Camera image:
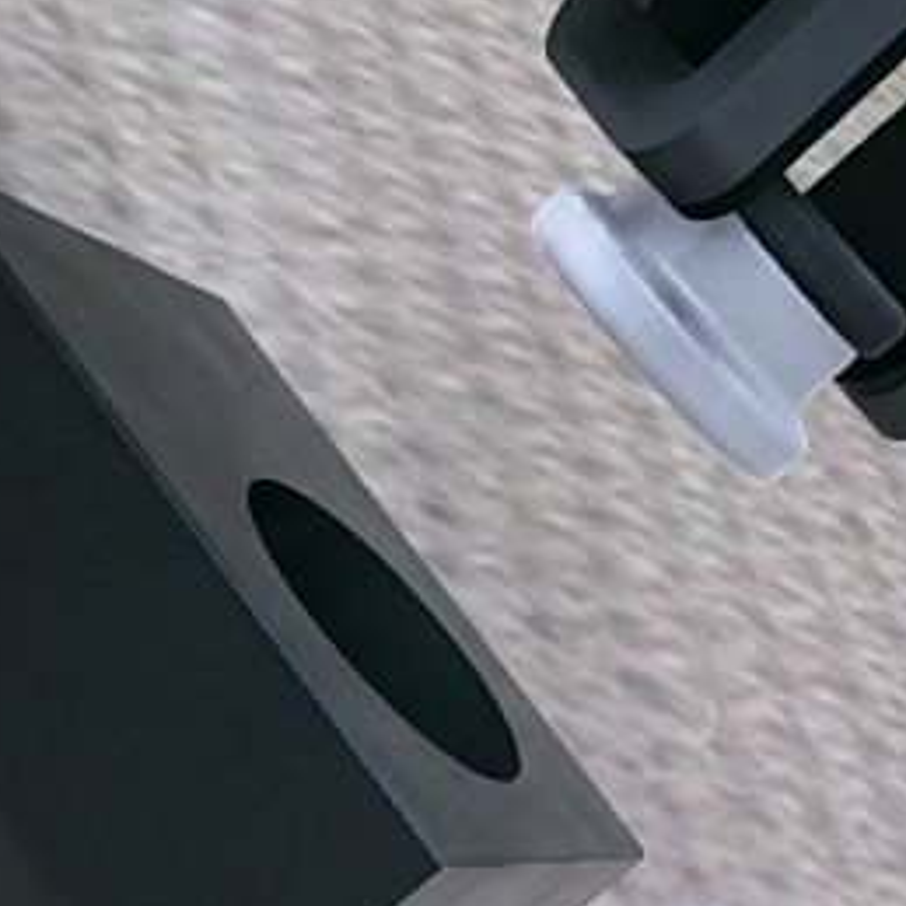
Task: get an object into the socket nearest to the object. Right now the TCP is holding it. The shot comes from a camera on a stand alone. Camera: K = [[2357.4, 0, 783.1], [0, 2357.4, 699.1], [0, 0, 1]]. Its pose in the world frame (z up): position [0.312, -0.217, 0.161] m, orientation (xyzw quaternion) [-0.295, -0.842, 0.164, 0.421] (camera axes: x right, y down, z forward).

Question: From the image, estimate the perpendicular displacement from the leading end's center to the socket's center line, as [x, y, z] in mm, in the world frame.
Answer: [0.9, 2.6, 0.5]

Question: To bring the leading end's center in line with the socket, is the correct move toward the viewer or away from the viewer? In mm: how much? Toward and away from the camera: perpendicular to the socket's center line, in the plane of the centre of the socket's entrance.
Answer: Toward, 1.5 mm

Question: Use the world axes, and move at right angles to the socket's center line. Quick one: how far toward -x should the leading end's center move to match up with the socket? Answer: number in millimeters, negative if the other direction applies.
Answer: -0.9

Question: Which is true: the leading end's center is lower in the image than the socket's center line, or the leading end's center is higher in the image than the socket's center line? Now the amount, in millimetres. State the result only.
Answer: Higher, 2.4 mm

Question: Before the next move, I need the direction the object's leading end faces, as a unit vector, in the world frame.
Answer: [0.47, 0.02, -0.88]

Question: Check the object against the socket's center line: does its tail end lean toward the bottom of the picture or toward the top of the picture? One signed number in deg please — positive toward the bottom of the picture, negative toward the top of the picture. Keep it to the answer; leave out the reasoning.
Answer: -1

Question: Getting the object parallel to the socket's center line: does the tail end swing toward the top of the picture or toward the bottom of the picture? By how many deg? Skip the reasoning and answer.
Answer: Down, 1 degree

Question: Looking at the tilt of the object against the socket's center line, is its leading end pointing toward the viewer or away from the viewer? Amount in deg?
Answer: 0 degrees

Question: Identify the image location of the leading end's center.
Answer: (646, 357)

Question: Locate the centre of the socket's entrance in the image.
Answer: (388, 629)

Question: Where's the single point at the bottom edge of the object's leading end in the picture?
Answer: (765, 490)

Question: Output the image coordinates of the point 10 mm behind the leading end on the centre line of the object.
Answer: (761, 252)

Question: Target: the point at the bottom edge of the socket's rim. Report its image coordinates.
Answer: (518, 775)

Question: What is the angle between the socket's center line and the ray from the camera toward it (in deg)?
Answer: 76 degrees

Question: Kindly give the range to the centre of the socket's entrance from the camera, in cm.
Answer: 15.7 cm

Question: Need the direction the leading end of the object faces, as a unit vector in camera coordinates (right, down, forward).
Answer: [-0.75, 0.65, 0.14]

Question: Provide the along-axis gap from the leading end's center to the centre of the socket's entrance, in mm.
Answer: 24.4 mm

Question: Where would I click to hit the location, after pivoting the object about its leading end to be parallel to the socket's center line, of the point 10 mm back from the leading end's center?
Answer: (764, 255)

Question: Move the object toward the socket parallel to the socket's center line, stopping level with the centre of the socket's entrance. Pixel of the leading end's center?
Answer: (368, 598)
